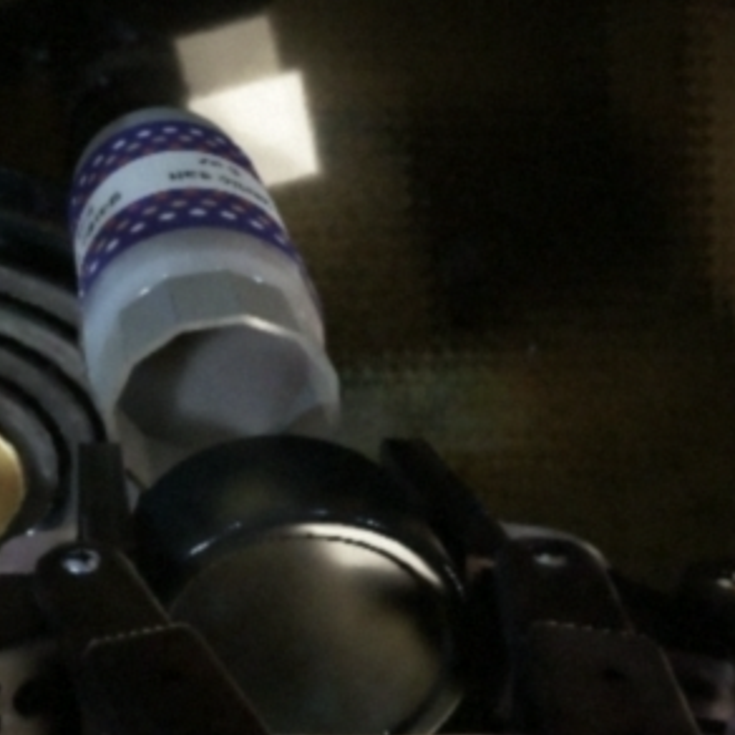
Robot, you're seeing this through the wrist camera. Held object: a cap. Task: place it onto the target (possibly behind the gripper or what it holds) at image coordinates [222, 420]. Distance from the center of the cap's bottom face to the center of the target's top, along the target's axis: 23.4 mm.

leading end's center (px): (268, 562)
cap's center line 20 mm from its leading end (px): (298, 654)
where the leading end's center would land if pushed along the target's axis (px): (241, 468)
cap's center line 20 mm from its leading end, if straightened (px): (298, 666)
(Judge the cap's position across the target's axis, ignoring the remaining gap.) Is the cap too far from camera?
Yes
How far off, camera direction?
10 mm too far from the camera.
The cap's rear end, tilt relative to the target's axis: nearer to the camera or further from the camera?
nearer
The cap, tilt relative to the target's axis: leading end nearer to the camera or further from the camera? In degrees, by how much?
further, 6°
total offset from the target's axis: 11 mm
